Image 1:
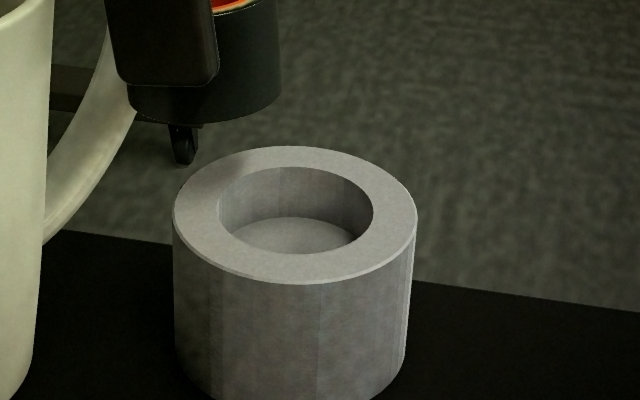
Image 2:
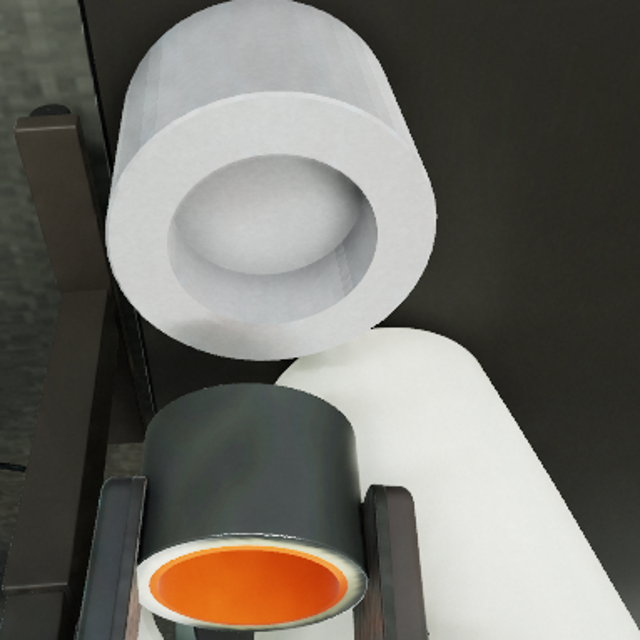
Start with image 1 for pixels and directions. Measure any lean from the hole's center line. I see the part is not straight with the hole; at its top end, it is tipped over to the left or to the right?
It is tipped to the left.

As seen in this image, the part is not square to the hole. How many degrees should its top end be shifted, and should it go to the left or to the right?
5 degrees, to the right

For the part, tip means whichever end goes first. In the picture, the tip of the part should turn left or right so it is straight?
left

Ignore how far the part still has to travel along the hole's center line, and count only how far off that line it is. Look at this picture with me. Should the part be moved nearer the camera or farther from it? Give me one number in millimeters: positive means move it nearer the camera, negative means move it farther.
+11.1 mm

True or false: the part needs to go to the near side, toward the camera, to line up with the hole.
True

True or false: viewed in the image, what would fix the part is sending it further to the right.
True

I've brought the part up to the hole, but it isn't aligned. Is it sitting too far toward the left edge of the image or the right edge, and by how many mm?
The left edge, 21.3 mm

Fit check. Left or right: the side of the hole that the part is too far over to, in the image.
Left

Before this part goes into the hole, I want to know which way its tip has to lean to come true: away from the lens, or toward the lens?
Away from the lens

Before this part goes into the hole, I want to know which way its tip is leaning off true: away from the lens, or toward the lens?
Toward the lens

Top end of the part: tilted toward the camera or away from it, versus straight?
Away
